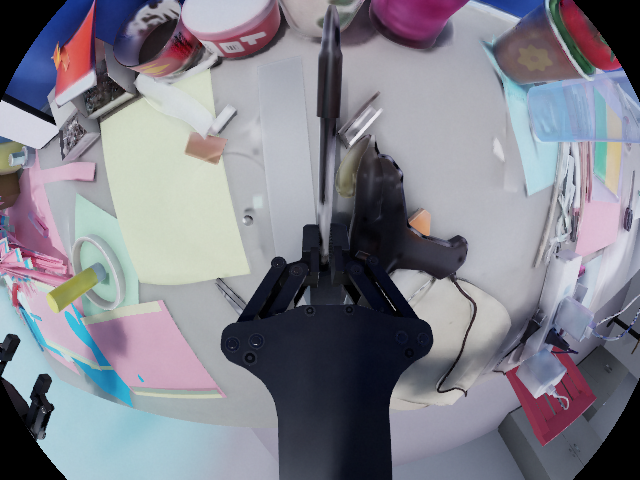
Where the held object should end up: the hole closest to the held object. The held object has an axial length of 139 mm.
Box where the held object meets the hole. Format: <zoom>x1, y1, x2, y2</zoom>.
<zoom>270, 200, 370, 300</zoom>
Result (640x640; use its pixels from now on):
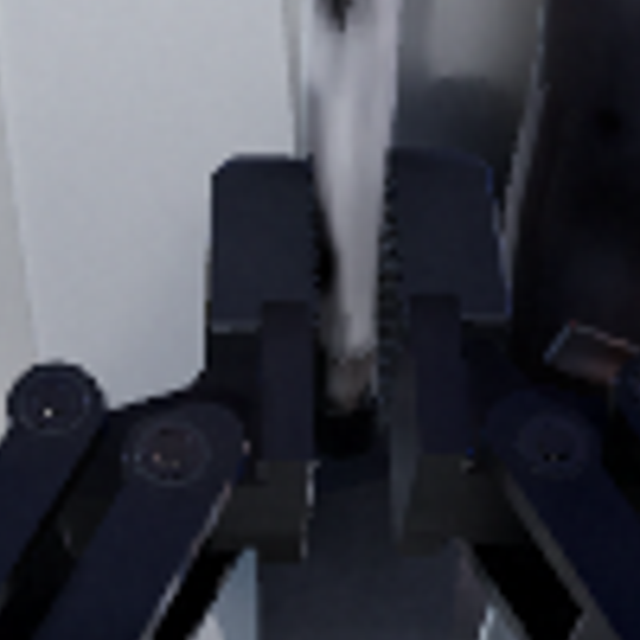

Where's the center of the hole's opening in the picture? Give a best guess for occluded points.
[340, 428]

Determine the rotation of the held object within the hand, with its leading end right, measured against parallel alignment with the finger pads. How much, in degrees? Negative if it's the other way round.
0

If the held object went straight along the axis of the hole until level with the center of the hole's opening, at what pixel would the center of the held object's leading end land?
[334, 448]

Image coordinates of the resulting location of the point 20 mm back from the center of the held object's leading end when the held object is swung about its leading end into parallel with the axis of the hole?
[341, 232]

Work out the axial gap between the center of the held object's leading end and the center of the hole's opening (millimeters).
7.6

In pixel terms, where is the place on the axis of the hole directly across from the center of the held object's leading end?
[342, 373]

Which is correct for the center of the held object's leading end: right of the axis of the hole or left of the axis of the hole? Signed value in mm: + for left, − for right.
0.5

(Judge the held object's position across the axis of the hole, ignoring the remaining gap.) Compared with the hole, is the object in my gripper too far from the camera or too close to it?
It's too close to the camera.

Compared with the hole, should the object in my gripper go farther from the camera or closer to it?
It should go farther from the camera.

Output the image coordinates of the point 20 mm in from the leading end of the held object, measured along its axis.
[342, 231]

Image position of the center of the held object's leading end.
[336, 394]
